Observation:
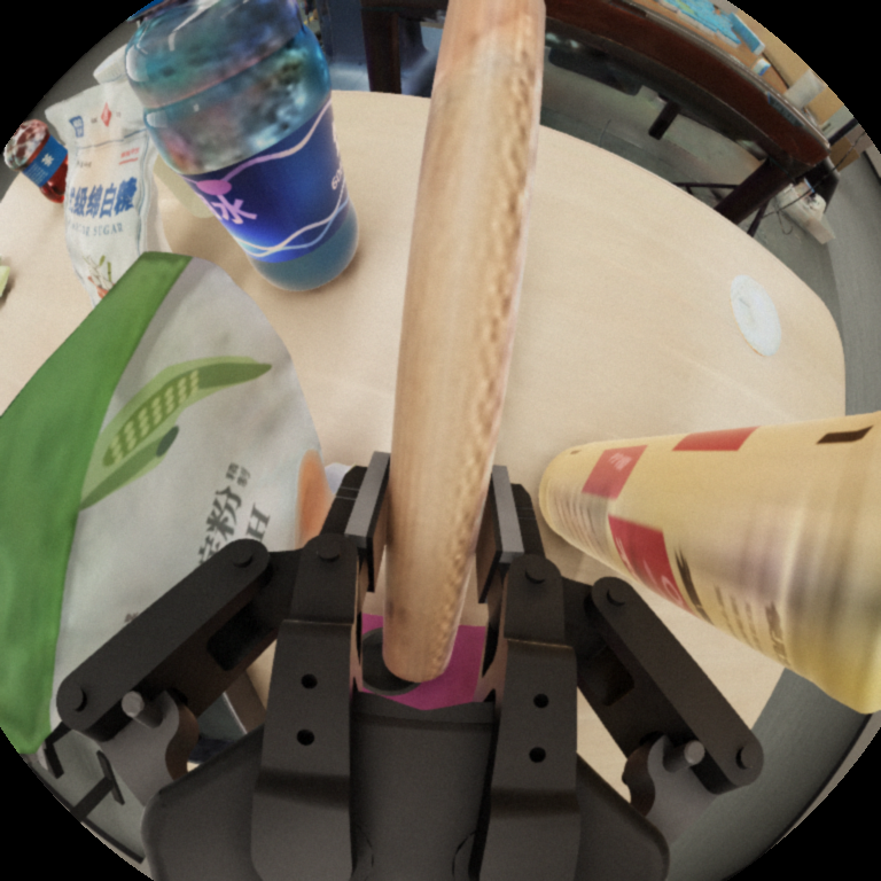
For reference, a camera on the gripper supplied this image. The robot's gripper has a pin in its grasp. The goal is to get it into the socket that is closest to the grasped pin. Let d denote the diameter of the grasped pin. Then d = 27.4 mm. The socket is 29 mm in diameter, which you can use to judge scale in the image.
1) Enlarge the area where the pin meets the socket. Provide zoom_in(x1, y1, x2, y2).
zoom_in(240, 430, 500, 690)
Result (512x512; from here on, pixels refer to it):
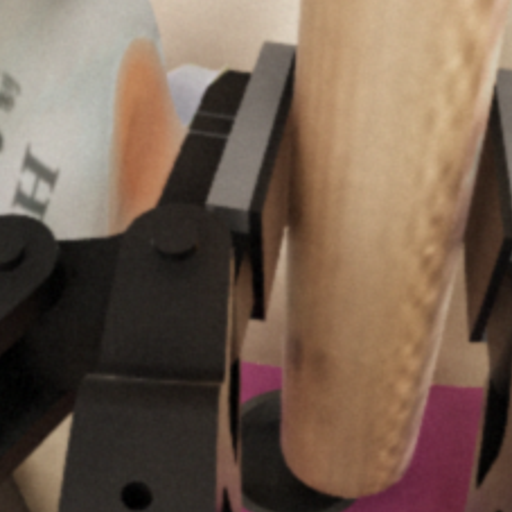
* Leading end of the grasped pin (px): (347, 445)
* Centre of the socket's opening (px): (293, 453)
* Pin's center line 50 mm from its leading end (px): (369, 275)
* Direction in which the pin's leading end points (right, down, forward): [-0.11, 0.93, 0.36]
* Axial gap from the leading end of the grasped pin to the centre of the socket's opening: 5.0 mm
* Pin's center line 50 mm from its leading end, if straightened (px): (368, 315)
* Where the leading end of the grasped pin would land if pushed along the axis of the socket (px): (345, 454)
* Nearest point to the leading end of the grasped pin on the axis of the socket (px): (294, 444)
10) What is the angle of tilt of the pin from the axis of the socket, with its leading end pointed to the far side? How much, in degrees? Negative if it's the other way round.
-9.9
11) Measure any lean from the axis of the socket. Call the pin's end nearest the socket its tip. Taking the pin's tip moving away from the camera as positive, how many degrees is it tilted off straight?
-9.9°
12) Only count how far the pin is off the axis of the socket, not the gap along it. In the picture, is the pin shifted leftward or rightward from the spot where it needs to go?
It's shifted rightward.
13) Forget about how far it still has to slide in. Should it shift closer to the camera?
Yes
